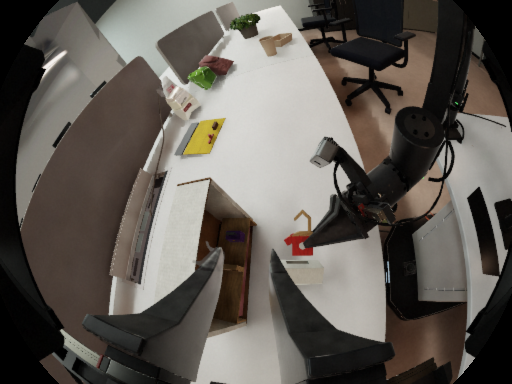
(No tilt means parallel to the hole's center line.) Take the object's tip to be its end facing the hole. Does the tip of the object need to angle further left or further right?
Further left

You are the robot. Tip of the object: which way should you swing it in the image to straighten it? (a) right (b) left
b

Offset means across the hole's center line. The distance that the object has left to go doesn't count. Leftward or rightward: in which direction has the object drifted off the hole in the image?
Rightward

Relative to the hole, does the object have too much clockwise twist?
Yes.

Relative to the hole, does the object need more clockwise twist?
No.
